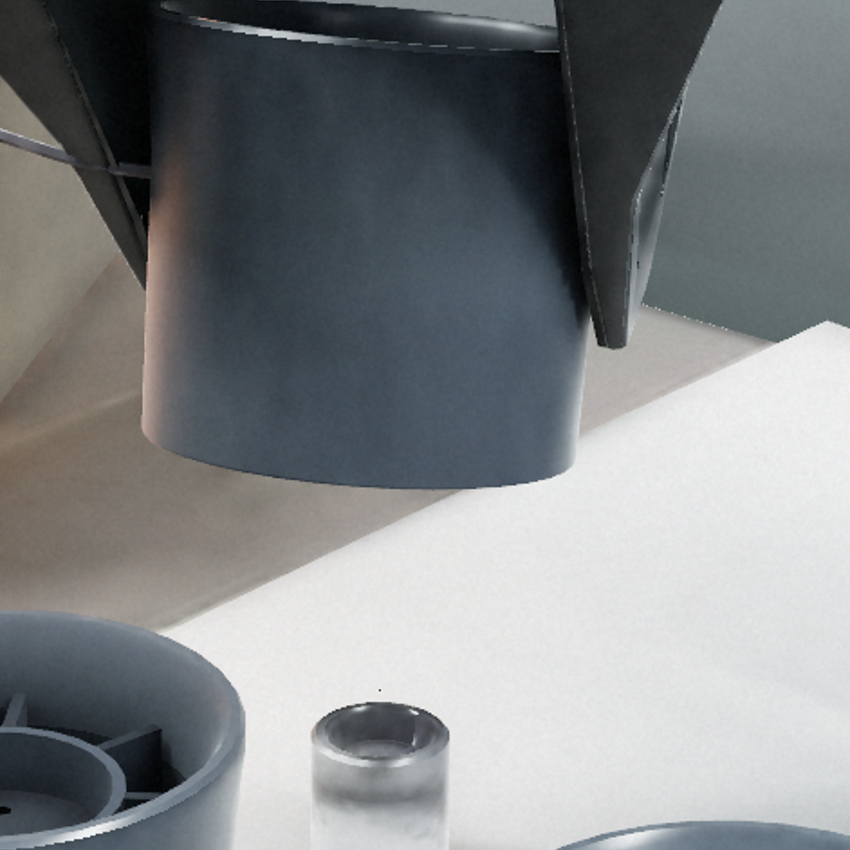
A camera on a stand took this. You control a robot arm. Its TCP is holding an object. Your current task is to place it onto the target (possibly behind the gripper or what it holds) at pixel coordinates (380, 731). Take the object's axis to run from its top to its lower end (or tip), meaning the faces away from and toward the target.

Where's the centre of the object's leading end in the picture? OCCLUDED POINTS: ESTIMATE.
(360, 443)

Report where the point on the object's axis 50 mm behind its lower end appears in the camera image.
(389, 25)

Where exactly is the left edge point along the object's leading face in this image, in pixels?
(141, 426)

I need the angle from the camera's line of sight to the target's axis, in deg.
63°

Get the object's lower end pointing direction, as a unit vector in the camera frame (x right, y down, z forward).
[-0.09, 0.97, 0.24]

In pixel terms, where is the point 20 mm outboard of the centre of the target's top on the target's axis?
(381, 589)

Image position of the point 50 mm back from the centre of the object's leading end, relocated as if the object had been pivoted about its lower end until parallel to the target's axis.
(361, 38)

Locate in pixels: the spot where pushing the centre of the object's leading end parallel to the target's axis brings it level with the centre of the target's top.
(358, 758)

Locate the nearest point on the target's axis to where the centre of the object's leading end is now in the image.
(383, 419)

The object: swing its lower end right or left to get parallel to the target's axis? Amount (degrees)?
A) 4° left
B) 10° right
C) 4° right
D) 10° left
C

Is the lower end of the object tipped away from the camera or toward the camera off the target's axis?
toward

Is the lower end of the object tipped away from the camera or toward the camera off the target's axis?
toward

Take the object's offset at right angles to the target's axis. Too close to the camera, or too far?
Too close.

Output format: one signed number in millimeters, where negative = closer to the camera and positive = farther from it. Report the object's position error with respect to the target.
-7.5

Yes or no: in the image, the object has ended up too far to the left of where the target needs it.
Yes

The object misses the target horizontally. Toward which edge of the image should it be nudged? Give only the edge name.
right
